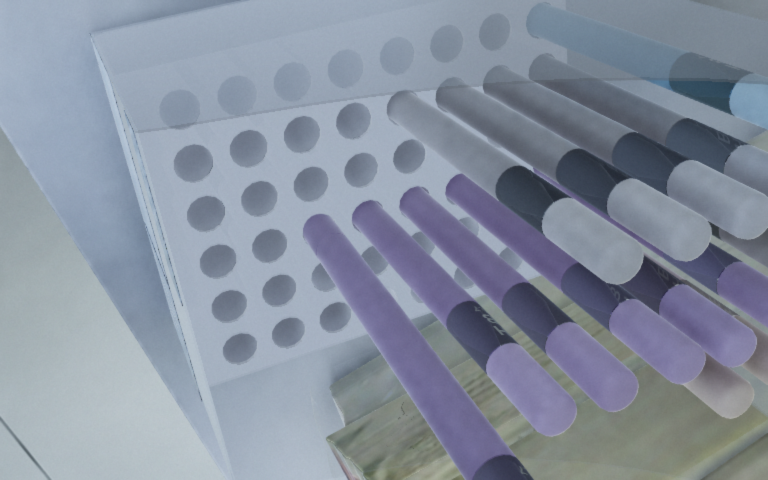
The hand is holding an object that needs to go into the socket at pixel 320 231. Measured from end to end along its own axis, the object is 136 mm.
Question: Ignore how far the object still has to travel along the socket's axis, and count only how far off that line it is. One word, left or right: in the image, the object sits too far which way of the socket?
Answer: left
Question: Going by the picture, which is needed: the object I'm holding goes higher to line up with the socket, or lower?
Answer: lower
